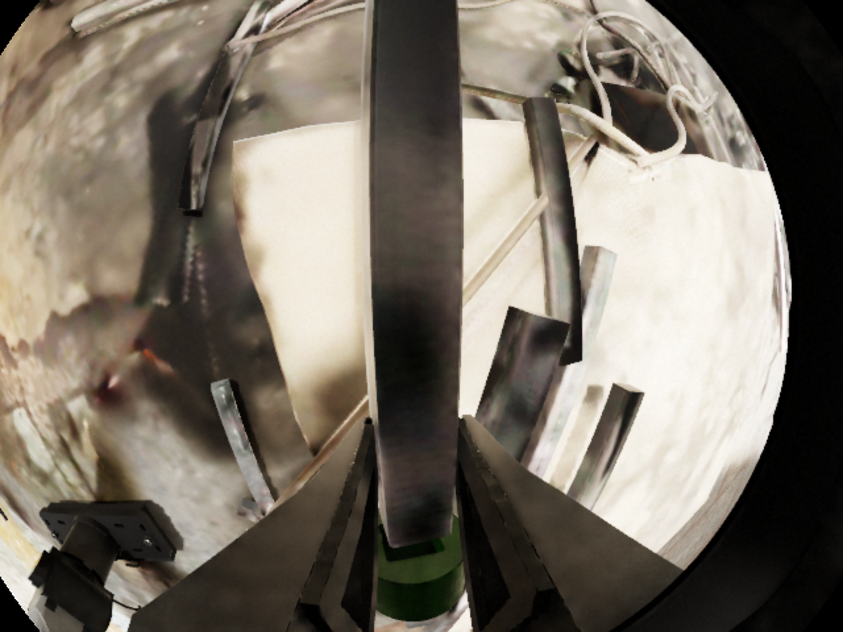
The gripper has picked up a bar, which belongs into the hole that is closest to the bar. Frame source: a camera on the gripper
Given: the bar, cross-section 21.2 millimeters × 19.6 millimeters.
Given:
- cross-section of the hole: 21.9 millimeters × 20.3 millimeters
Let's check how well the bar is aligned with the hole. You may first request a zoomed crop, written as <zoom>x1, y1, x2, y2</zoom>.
<zoom>230, 322, 540, 632</zoom>
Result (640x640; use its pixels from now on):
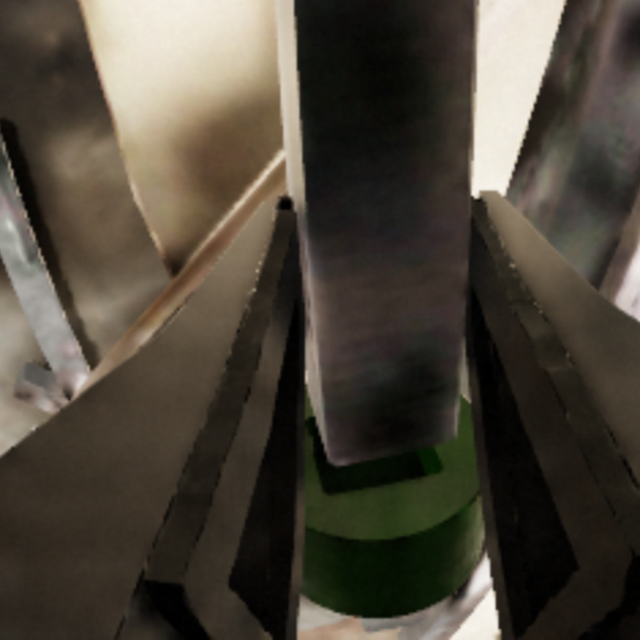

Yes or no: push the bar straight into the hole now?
No. Shift the bar 1.6 mm left and 4.7 mm away from the camera. Then slide it straight in.

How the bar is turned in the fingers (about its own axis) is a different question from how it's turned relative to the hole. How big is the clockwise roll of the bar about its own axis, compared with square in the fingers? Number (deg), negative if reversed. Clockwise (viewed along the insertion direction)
-14

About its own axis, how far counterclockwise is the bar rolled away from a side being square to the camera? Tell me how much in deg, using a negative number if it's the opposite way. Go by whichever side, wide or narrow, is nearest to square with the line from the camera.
14

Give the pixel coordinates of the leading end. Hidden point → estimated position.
(379, 413)

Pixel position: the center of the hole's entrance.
(371, 445)

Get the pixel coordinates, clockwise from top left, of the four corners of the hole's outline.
(304, 417), (413, 398), (445, 471), (323, 496)

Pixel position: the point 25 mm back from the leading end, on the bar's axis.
(376, 305)

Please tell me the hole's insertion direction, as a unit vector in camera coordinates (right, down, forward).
[0.01, 0.97, 0.23]

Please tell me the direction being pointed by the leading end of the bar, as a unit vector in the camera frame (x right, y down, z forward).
[0.01, 0.97, 0.24]

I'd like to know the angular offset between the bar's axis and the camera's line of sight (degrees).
41°

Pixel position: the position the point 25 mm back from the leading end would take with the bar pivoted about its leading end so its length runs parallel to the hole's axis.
(375, 303)

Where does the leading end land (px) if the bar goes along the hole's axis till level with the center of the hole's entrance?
(381, 463)

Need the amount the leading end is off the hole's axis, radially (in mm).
5.0 mm
